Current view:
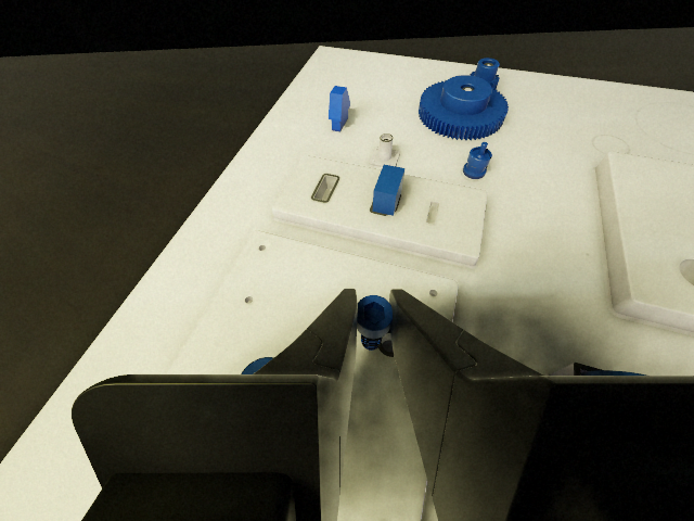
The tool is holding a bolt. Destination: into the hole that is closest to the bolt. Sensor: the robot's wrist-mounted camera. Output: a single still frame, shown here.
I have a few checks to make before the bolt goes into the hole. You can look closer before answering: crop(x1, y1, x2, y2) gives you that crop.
crop(320, 290, 430, 400)
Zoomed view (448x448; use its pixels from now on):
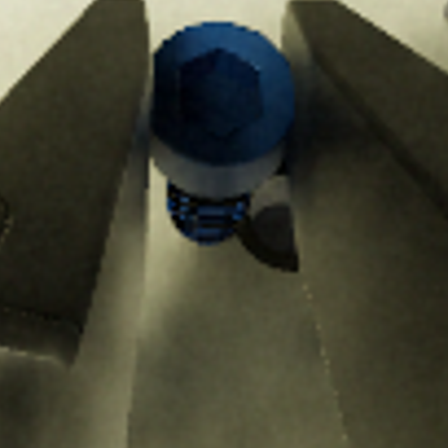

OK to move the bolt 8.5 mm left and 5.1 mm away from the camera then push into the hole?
Not yet. That move goes the wrong way. Move the bolt 8.5 mm right and 5.1 mm away from the camera. Then push it straight in.
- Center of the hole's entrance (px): (290,212)
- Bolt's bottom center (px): (206,204)
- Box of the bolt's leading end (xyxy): [165, 163, 248, 245]
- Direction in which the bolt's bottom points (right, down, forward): [0.03, 0.53, 0.85]
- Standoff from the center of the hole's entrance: 11.8 mm
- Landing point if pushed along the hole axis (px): (203,241)
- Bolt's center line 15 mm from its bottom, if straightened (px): (212,147)
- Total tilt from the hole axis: 1 degree
